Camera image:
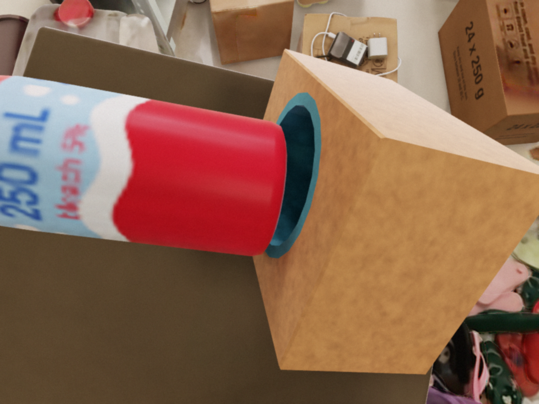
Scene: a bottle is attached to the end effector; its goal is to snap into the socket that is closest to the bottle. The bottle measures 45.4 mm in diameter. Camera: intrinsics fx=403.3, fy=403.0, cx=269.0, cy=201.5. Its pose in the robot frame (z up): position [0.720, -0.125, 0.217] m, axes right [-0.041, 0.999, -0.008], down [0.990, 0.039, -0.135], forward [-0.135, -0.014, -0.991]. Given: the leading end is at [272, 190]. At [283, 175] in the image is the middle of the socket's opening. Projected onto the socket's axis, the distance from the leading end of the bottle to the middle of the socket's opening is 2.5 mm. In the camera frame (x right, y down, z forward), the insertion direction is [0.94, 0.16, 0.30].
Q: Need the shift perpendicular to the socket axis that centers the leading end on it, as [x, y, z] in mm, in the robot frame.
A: [-5.2, 1.4, 2.8]
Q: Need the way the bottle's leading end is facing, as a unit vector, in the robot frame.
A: [0.07, 0.97, -0.21]
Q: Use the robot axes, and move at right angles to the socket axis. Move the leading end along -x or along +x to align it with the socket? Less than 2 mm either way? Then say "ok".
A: -x
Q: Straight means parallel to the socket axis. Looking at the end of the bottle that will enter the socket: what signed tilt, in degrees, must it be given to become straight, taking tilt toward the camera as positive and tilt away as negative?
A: -7°
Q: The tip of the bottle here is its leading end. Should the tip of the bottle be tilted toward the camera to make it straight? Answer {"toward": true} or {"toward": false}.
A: {"toward": false}
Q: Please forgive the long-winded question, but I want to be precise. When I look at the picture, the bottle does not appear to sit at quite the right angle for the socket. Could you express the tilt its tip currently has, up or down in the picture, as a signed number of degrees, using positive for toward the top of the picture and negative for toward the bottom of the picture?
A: +2°
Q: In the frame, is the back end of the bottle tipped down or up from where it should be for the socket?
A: down
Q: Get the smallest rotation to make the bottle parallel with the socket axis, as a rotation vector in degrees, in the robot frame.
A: [-7, 0, 0]
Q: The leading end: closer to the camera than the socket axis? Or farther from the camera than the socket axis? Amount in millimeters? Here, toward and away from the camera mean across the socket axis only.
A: farther, 1.9 mm
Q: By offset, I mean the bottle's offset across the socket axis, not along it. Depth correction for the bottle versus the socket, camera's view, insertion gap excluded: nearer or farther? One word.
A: nearer
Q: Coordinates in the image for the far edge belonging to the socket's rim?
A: [263, 173]
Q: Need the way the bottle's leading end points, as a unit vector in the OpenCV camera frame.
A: [0.97, 0.14, 0.19]
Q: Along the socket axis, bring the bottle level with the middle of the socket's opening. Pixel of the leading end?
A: [278, 192]
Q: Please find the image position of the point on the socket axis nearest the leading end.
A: [276, 174]
